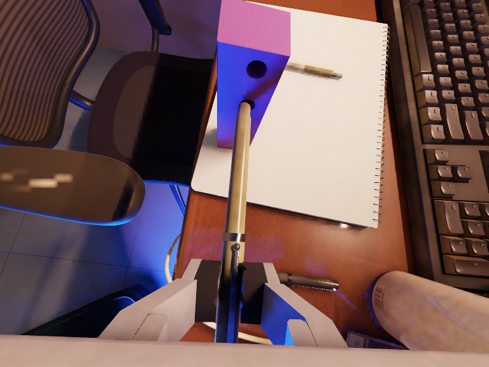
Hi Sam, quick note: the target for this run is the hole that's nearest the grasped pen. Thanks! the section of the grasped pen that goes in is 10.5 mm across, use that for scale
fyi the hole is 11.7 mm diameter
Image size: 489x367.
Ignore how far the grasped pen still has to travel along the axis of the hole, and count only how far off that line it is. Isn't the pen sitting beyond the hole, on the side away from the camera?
No

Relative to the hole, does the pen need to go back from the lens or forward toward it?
Back from the lens, 4.1 mm.

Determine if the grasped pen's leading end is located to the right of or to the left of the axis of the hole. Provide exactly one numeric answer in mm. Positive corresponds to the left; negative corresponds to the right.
2.2

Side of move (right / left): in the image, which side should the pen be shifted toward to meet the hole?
Right

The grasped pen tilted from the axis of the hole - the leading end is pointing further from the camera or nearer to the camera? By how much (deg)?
further, 7 degrees

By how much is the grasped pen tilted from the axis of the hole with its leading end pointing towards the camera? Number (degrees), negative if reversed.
-7

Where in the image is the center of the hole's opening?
(247, 105)

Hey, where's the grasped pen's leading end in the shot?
(244, 106)

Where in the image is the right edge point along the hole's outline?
(255, 105)

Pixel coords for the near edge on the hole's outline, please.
(247, 99)

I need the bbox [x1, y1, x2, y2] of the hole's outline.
[239, 99, 255, 110]

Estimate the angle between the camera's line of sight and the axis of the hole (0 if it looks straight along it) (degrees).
53 degrees

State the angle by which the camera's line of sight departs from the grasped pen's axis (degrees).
46 degrees

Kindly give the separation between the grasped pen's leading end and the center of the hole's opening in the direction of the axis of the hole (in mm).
4.5 mm

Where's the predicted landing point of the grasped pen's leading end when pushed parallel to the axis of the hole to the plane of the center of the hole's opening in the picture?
(244, 101)

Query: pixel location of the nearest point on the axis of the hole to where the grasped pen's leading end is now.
(247, 110)

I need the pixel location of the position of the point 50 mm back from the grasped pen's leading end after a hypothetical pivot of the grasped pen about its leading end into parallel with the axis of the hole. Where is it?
(239, 175)
